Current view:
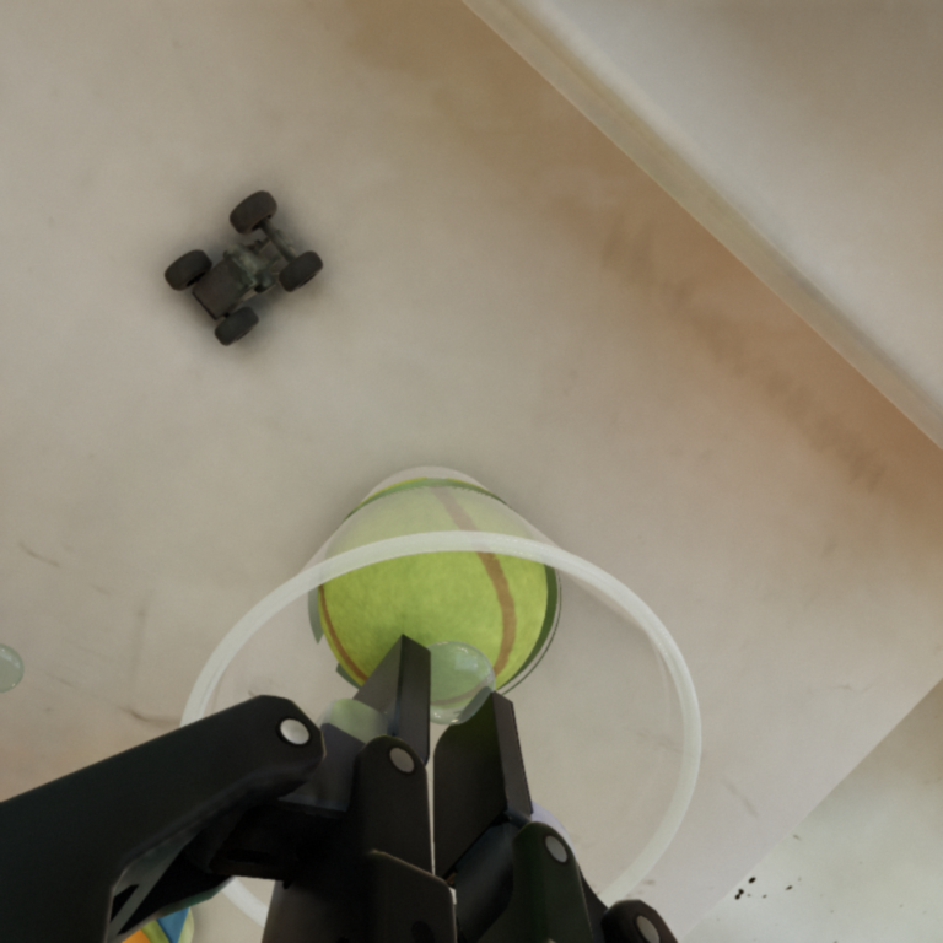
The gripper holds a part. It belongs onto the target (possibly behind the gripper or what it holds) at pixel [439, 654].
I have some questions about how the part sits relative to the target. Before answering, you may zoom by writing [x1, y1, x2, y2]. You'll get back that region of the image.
[390, 610, 520, 740]
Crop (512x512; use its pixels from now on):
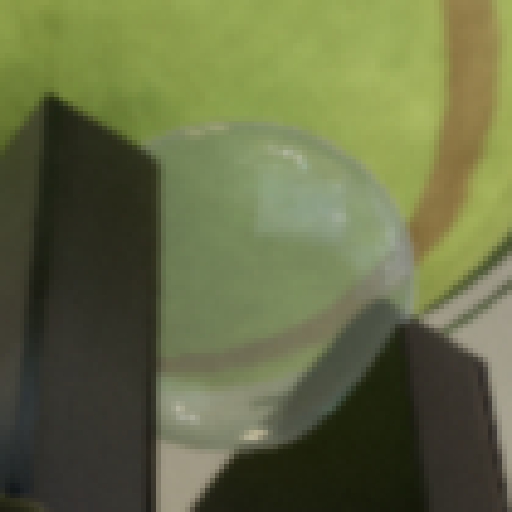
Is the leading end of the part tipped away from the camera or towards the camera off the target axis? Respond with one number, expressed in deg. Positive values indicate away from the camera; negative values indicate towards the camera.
2
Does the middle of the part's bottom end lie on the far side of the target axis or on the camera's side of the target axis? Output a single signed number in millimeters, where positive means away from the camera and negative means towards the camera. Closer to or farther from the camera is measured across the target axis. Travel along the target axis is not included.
2.2
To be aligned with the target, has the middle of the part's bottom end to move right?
No
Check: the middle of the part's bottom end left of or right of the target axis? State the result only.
Right
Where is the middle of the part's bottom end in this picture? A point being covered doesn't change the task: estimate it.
(233,257)
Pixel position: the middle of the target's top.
(194,172)
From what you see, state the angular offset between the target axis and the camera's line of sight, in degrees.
33°
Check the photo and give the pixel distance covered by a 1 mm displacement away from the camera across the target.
14.3
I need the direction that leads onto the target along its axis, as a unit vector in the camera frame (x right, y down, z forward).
[-0.10, -0.30, 0.95]
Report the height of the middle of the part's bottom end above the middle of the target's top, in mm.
5.9 mm
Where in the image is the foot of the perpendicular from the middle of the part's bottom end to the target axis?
(199,229)
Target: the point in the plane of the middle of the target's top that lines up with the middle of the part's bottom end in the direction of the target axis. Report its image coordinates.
(226,199)
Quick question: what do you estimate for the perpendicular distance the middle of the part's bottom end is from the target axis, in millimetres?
2.8 mm
